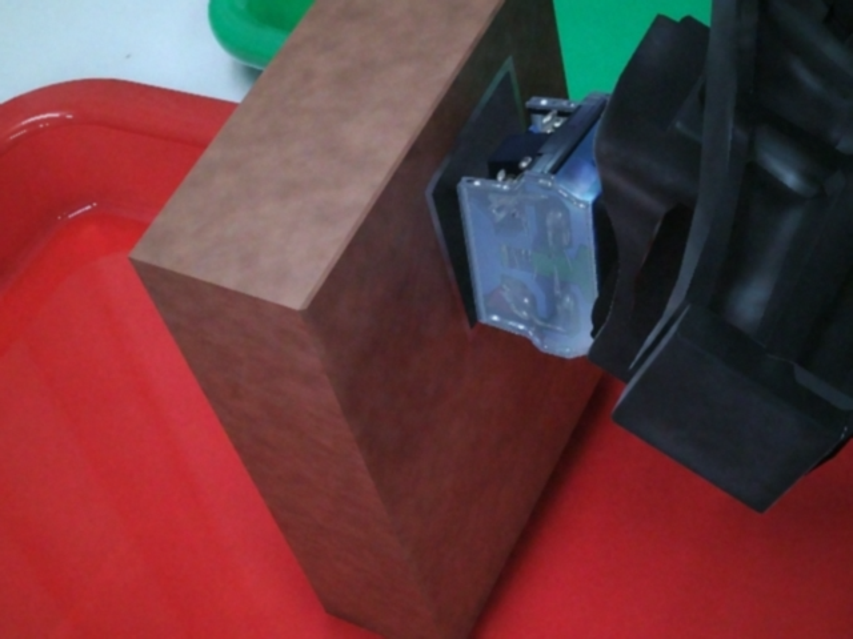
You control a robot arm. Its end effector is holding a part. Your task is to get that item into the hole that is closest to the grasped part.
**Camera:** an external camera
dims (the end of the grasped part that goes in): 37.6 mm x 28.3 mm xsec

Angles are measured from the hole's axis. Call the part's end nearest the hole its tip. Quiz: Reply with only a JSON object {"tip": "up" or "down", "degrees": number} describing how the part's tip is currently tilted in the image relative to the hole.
{"tip": "down", "degrees": 3}

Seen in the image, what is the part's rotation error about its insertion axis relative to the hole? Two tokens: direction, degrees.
clockwise 13

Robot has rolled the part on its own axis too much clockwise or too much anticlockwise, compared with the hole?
clockwise

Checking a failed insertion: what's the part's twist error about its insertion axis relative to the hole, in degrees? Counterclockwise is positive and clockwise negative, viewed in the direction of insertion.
-13°

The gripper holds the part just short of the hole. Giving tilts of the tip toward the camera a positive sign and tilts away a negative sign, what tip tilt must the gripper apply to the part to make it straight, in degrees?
+2°

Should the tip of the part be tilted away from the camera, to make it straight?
No

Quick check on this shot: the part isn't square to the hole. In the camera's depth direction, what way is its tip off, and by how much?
Away from the camera, 2°
